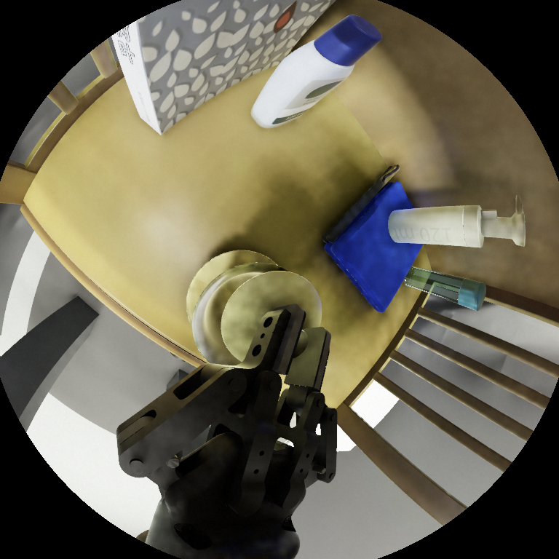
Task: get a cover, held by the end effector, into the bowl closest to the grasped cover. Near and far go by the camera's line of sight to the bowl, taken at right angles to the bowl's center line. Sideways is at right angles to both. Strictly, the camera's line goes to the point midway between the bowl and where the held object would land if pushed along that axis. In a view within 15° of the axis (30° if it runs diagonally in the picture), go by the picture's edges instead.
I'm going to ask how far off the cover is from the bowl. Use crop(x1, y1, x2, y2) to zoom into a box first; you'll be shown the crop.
crop(150, 180, 390, 420)
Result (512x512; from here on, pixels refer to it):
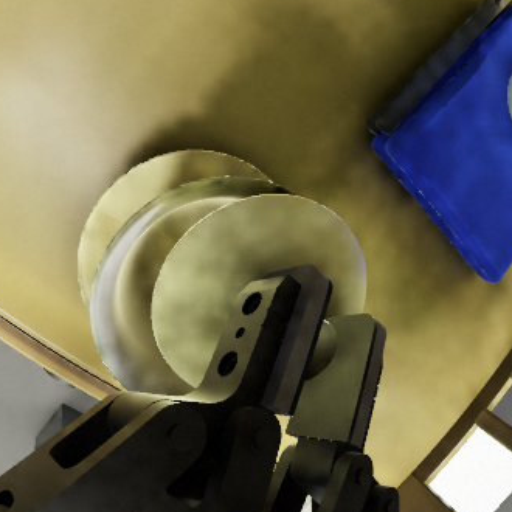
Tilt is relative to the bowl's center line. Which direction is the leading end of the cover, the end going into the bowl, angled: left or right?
right
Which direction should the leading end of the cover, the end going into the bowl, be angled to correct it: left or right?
left
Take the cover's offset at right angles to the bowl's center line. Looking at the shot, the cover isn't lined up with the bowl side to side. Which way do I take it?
Left
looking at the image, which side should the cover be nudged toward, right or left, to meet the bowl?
left
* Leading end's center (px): x=266, y=306
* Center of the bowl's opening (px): x=224, y=310
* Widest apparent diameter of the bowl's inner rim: 244 px
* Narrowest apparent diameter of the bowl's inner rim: 213 px
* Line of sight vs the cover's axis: 34°
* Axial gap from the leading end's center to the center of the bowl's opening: 0.66 cm
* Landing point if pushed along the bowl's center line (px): x=259, y=298
